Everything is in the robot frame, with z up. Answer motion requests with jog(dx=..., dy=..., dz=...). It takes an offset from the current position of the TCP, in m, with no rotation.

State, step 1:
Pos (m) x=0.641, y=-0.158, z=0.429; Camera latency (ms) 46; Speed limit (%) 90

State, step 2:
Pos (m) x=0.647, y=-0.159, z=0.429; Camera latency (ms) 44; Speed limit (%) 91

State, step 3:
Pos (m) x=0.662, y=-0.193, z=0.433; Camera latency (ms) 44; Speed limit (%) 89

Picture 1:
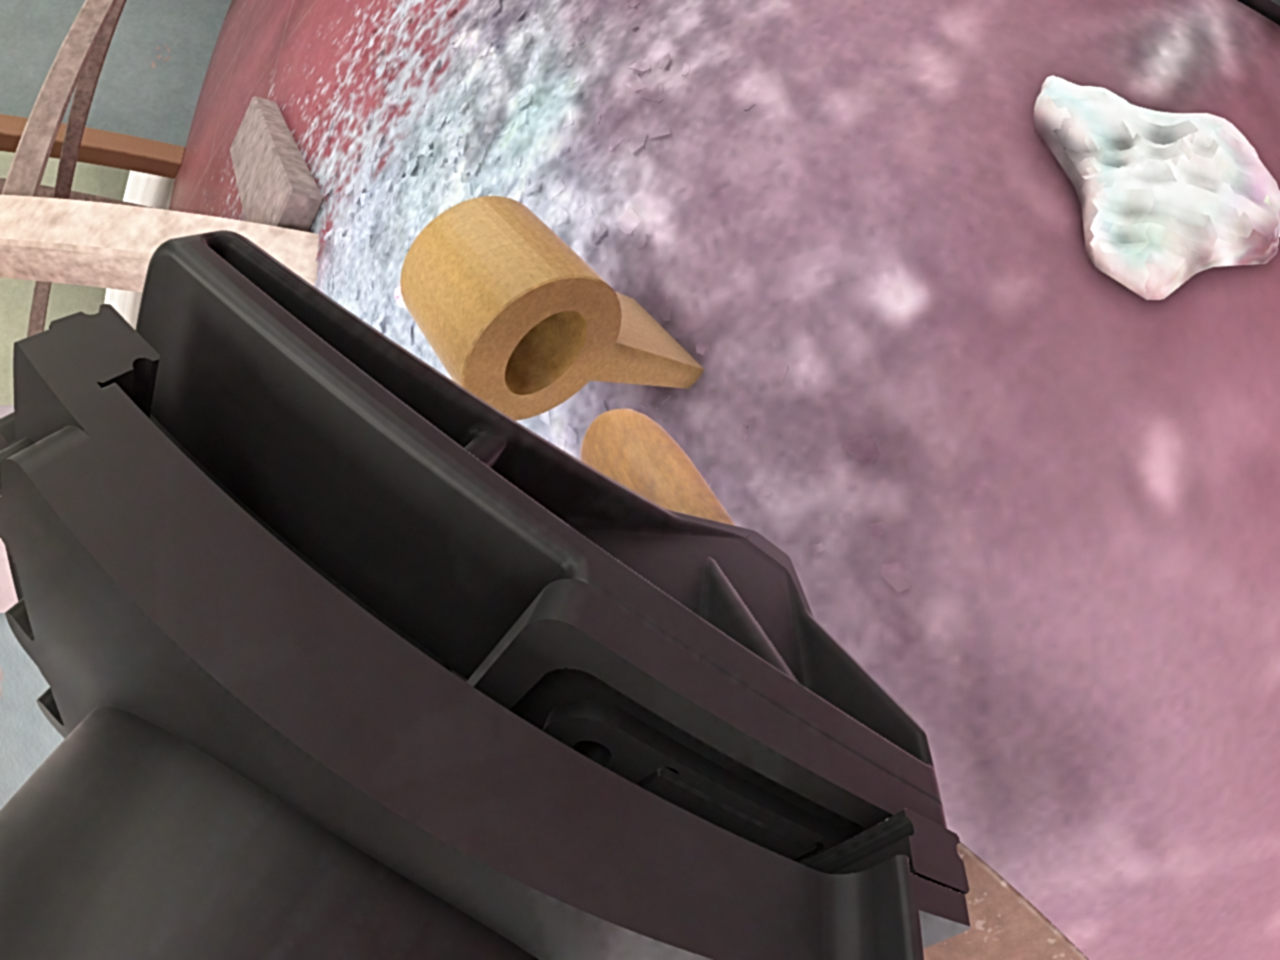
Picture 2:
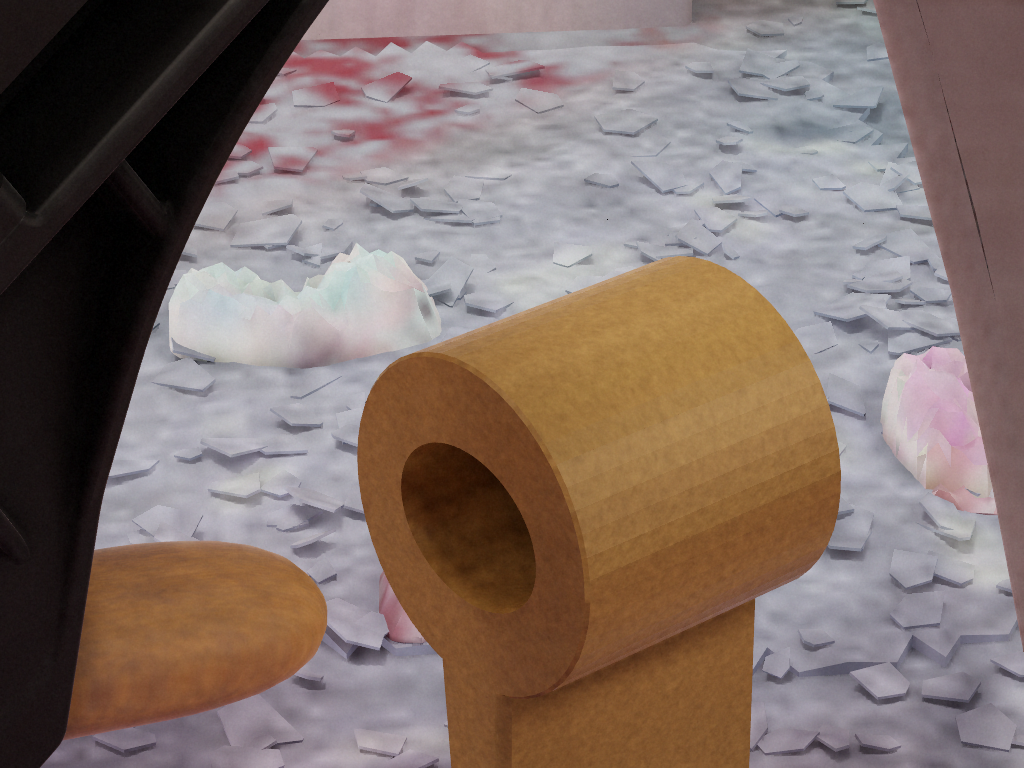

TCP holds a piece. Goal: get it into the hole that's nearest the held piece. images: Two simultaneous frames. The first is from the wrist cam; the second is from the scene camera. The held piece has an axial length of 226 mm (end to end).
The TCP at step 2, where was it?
x=0.647, y=-0.159, z=0.429
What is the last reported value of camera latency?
44 ms
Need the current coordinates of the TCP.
x=0.662, y=-0.193, z=0.433
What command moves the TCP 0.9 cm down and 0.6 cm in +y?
jog(dx=0.000, dy=0.006, dz=-0.009)
